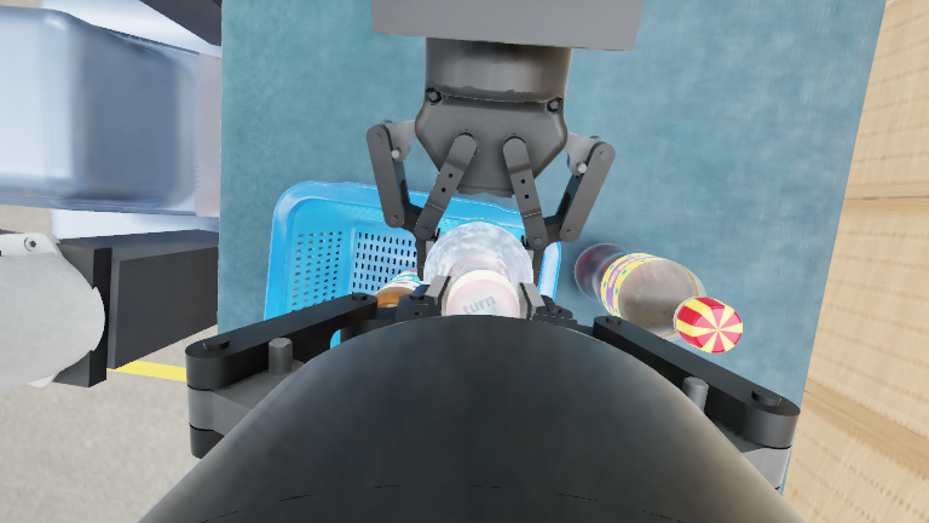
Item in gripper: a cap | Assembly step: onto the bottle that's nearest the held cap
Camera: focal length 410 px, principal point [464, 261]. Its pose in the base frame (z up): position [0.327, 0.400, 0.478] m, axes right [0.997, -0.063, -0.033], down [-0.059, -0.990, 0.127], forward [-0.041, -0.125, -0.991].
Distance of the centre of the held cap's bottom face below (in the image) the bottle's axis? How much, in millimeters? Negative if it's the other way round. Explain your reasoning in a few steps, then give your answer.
Leading end at [482, 305], bottle at [477, 293]
Gap along the axis ≈ 5.2 mm
Pushed straight on, it lands at [482, 302]
Its miss has a component of 8.7 px toward the bottom of the picture
Scale that way ≈ 2.2 px/mm
Offset = 8.7 / 2.2 = 4.0 mm
So: 4.0
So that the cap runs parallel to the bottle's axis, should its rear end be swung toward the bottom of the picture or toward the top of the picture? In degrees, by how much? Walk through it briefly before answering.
Leading end at [482, 305]
10 mm back along its center line: [482, 310]
If it were straight, that would be at [483, 310]
The difference has a component of 0.4 px toward the top of the picture
At about 2.38 px/mm, that's 0.4 / 2.38 = 0.2 mm
Its rear end leans asin(0.2 / 10) = 1° that way, so its leading end points toward the bottom of the picture
So: Down, 1°
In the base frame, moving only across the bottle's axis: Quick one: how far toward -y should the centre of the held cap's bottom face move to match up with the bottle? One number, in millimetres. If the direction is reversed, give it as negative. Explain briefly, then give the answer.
Move to the right ≈ -2.2 mm, along [1.00, -0.06, 0.00]
Move toward the bottom of the picture ≈ -4.0 mm, along [-0.06, -1.00, 0.00]
y: -2.2 × -0.06 + -4.0 × -1.0 = 4.1 mm
So: -4.1
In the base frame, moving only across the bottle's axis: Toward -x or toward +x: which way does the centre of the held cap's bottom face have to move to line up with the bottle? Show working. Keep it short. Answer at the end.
Move to the right ≈ -2.2 mm, along [1.00, -0.06, 0.00]
Move toward the bottom of the picture ≈ -4.0 mm, along [-0.06, -1.00, 0.00]
x: -2.2 × 1.0 + -4.0 × -0.06 = -2.0 mm
So: -x
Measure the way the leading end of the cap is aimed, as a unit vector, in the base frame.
[0.01, -0.02, -1.00]
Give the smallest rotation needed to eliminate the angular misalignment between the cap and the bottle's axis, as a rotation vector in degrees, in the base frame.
[1, 1, 0]
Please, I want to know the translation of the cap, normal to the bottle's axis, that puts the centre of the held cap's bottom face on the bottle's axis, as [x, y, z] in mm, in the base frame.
[-2.0, 4.1, 0.0]
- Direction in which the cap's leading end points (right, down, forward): [0.05, -0.11, 0.99]
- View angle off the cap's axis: 12°
